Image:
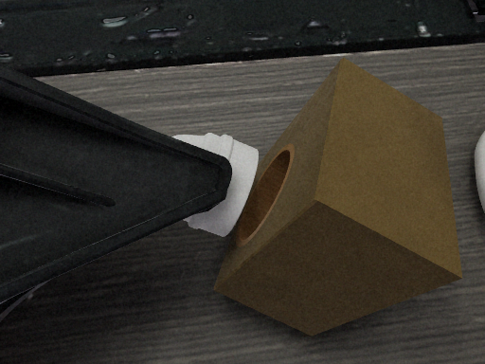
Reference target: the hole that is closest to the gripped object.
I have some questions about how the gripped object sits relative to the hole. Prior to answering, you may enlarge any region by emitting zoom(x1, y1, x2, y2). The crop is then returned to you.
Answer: zoom(140, 100, 350, 310)
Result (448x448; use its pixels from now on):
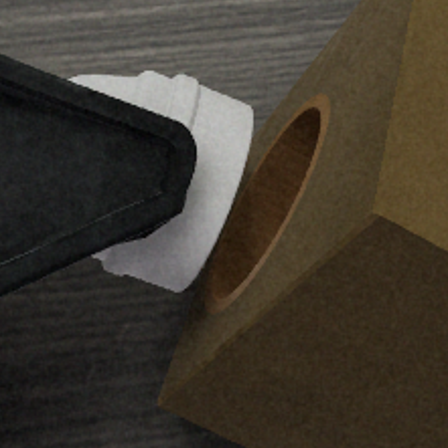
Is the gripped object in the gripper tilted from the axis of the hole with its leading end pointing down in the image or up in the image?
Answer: Up
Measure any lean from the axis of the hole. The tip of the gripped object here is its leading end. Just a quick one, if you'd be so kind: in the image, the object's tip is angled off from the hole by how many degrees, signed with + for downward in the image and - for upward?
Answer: -6.5°
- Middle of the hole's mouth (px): (263, 201)
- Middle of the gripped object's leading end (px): (212, 198)
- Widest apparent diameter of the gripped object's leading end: 200 px
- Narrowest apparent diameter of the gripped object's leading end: 37 px
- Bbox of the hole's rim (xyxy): [211, 107, 320, 299]
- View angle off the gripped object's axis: 79.3°
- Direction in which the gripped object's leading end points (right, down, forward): [0.92, 0.36, 0.18]
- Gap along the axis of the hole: 8 mm
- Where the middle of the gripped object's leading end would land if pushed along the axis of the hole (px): (254, 220)
